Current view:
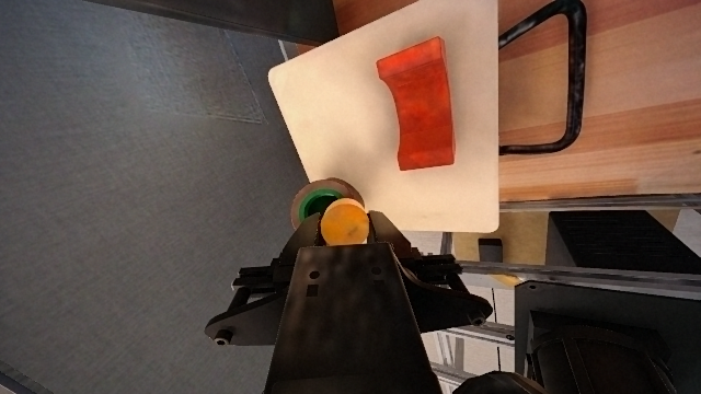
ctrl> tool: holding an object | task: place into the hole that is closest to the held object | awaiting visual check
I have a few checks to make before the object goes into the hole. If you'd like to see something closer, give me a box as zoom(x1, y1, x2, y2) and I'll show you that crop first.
zoom(260, 130, 410, 280)
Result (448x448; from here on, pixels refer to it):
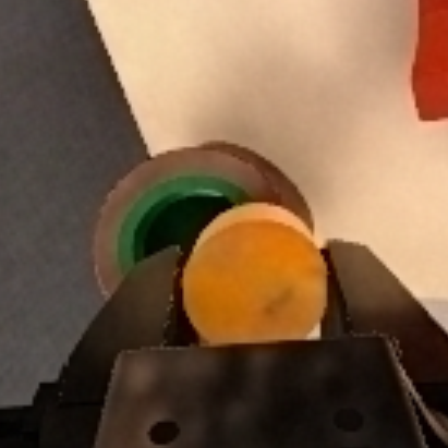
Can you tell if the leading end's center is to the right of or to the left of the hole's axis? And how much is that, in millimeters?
14.2 mm right
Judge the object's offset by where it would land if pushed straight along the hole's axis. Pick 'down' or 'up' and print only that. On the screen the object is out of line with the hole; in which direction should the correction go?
up
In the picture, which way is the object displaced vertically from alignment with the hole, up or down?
Down
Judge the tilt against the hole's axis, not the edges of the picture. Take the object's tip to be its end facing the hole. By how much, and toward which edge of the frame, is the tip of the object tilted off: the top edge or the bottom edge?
11.4° toward the top edge
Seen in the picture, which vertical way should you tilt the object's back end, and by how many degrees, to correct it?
Up, 11.4°
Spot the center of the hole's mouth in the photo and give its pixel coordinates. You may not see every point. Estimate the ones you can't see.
(193,246)
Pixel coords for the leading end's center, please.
(255,260)
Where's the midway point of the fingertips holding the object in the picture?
(256,287)
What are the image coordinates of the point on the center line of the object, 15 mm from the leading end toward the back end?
(255,277)
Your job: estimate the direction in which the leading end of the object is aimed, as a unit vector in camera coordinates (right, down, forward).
[-0.03, -0.12, 0.99]
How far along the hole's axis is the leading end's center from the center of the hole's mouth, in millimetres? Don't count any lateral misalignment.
Can't tell exactly from nearly end-on: probably 0 to 7 mm. A look from the side would settle it.
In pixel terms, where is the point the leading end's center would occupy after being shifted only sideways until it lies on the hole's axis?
(191,246)
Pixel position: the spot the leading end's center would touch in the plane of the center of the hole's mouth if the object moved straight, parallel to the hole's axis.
(255,260)
